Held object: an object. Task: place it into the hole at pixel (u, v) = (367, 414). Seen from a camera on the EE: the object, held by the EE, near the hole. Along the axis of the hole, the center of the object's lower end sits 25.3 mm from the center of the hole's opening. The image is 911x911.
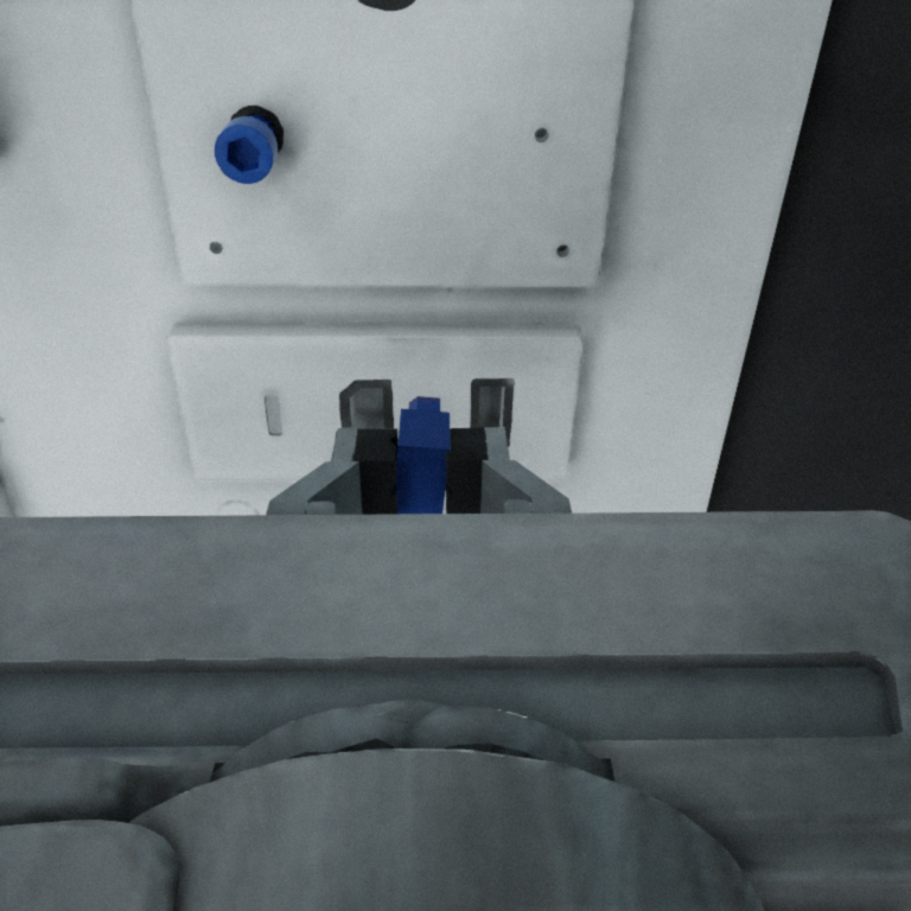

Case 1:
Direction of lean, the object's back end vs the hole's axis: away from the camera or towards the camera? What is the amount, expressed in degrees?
towards, 1 degree

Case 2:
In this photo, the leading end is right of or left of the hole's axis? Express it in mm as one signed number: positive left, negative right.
-15.5

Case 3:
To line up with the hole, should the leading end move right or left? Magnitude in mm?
left, 15.5 mm

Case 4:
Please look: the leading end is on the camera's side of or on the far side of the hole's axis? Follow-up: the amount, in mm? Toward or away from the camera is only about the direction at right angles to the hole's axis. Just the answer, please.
camera's side, 14.6 mm

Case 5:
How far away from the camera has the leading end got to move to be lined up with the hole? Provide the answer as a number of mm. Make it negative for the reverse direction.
14.6
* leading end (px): (422, 424)
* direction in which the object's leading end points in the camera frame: [-0.02, -0.56, 0.83]
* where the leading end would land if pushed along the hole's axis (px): (423, 376)
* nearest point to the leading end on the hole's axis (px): (361, 465)
